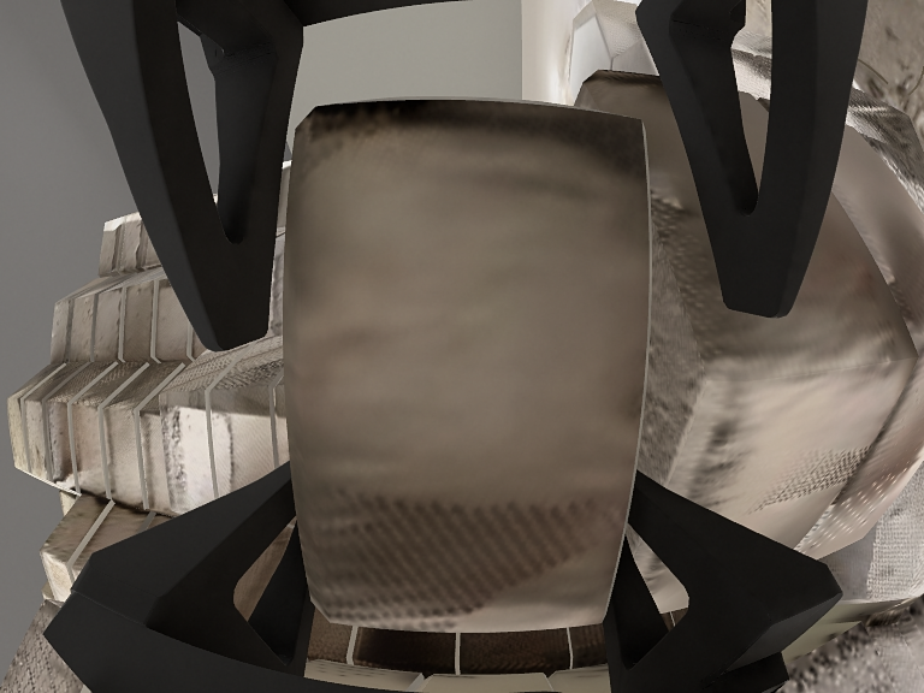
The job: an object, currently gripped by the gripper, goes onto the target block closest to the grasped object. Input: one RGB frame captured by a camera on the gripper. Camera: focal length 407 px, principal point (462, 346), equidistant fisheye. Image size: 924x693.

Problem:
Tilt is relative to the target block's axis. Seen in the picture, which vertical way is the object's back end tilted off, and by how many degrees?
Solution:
Up, 4°
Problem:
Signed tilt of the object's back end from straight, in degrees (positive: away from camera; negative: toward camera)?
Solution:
-4°
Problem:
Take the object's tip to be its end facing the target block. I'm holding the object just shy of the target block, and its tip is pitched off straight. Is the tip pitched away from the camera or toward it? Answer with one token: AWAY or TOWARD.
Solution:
AWAY
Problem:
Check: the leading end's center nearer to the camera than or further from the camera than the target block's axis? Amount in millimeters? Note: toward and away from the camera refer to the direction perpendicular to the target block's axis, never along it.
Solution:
Can't tell exactly from this view: probably between 3.0 mm nearer and 8.0 mm further. I'd look again from closer, or from another side.
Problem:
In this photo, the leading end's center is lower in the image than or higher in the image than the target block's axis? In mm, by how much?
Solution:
1.2 mm higher
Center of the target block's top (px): (574, 350)
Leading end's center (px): (545, 349)
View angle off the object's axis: 77°
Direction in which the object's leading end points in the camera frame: [1.00, 0.02, 0.01]
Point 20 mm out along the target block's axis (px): (529, 352)
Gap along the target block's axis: 13.0 mm
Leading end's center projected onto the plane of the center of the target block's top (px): (574, 347)
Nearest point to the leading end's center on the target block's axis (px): (545, 351)
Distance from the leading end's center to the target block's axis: 1.5 mm
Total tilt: 6°
